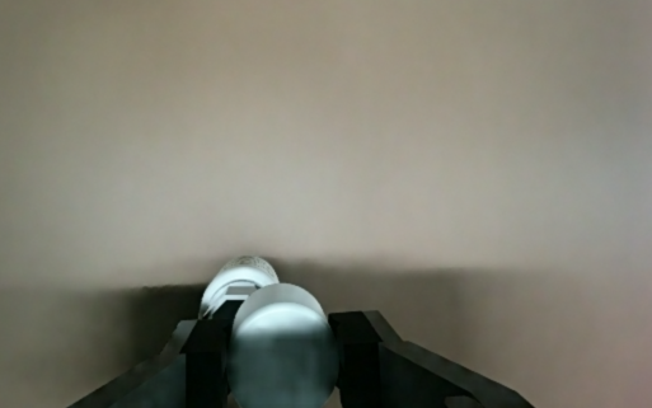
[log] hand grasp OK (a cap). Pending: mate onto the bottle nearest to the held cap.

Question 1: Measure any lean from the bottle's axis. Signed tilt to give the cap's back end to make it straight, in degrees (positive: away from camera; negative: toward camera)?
-9°

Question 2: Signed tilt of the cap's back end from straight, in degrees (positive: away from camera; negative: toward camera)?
+9°

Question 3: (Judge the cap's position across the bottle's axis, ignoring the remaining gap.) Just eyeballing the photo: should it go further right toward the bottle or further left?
It should go further left.

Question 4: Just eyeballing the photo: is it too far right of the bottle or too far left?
It's too far right.

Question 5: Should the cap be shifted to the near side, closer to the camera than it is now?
No

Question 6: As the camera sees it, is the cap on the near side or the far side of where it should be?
the near side
